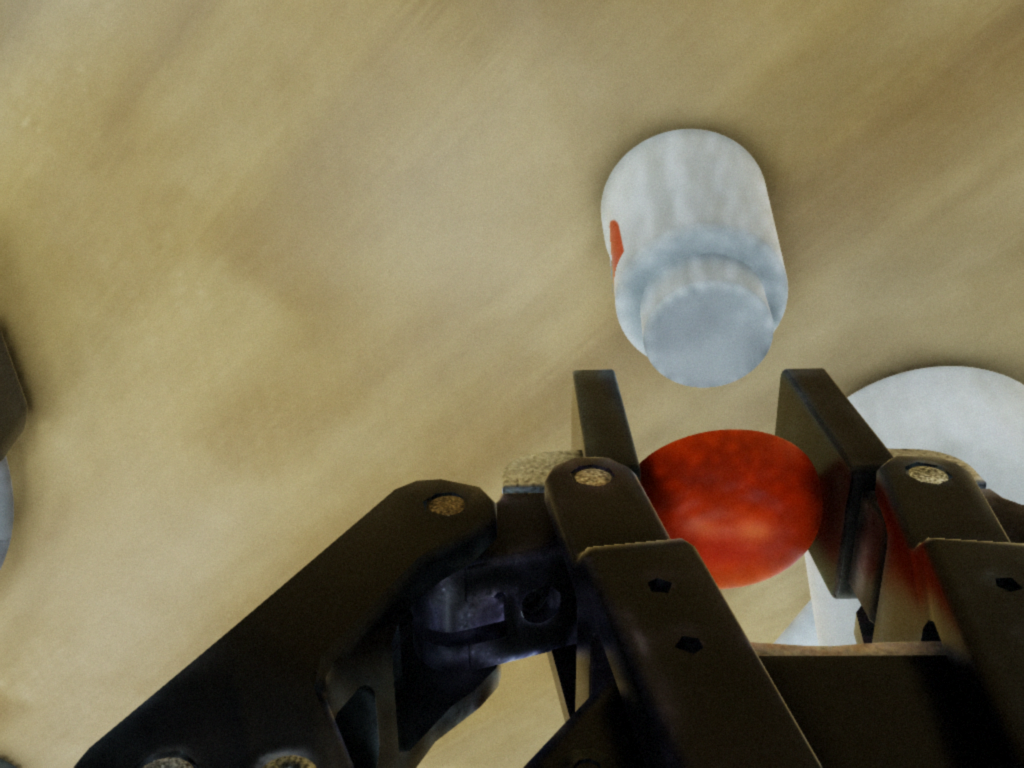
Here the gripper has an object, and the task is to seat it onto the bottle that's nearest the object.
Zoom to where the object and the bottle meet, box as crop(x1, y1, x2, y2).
crop(540, 300, 950, 710)
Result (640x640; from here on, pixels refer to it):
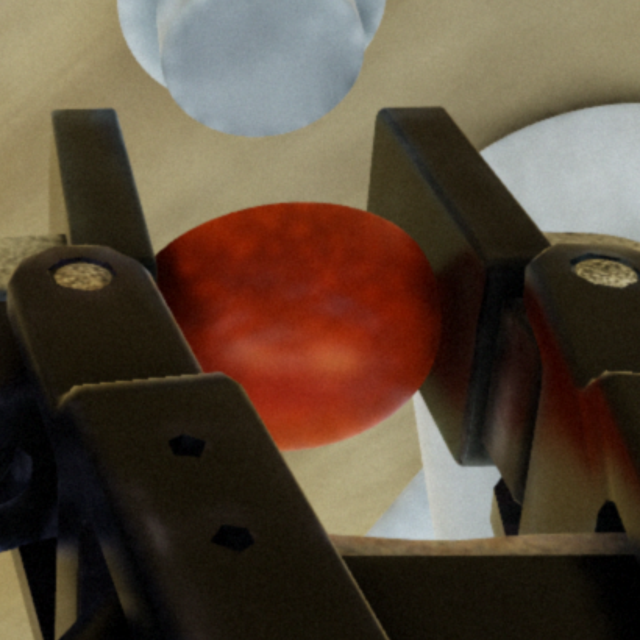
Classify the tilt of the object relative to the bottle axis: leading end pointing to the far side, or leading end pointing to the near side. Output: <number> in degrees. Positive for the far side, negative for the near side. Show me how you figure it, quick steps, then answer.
If it were straight, the object would be seen about 44° from end-on
It's seen about 52° from end-on
Its rear end leans 52 - 44 = 8° to the far side, so its leading end points to the near side
Answer: -8
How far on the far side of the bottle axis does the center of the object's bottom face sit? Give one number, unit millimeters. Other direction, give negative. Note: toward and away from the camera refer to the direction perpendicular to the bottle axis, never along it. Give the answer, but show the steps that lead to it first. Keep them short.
Leading end at (277, 300), bottle at (262, 59)
Gap along the axis ≈ 27.4 mm
Pushed straight on, it lands at (249, 133)
Its miss has a component of 70.4 px to the far side
Scale that way ≈ 7.29 px/mm
Offset = 70.4 / 7.29 = 9.7 mm
Answer: 9.7
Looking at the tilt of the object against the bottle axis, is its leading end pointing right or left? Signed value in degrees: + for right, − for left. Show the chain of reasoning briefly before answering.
Leading end at (277, 300)
10 mm back along its center line: (294, 383)
If it were straight, that would be at (290, 373)
The difference has a component of 2.3 px right
At about 10.89 px/mm, that's 2.3 / 10.89 = 0.2 mm
Its rear end leans asin(0.2 / 10) = 1° that way, so its leading end points left
Answer: -1
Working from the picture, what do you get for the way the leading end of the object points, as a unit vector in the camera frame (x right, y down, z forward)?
[-0.01, -0.71, 0.71]
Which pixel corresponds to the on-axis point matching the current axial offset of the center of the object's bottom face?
(294, 221)
